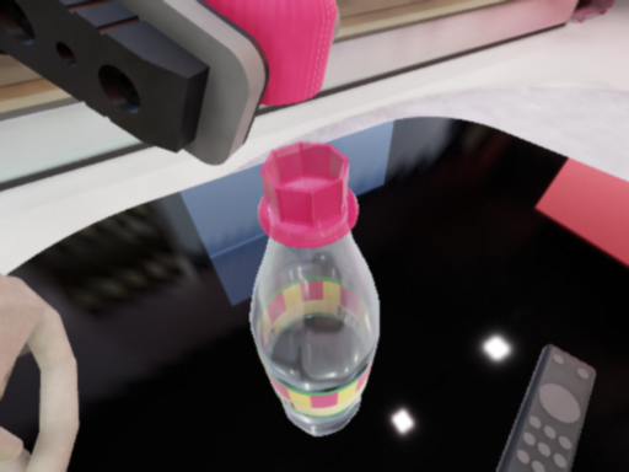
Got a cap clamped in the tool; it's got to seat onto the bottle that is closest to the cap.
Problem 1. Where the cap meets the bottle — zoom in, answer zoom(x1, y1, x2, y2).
zoom(110, 0, 460, 350)
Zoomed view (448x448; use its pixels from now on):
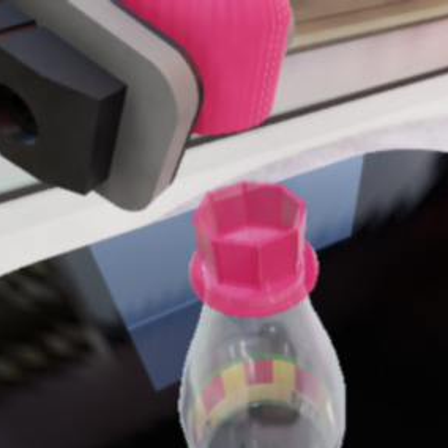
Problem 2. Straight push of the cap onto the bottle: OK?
No. Tilt the cap's upper end 12° left and 2° away from the camera, pivoting on its lower end. Move the cap 9.9 mm right and 2.5 mm away from the camera. Then slide it straight on.
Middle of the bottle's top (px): (249, 210)
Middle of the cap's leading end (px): (181, 88)
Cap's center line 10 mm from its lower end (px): (182, 14)
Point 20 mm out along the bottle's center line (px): (243, 117)
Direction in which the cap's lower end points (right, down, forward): [-0.17, 0.65, 0.74]
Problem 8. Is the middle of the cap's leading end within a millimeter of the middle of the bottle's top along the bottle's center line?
No
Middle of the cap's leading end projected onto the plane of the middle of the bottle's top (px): (204, 222)
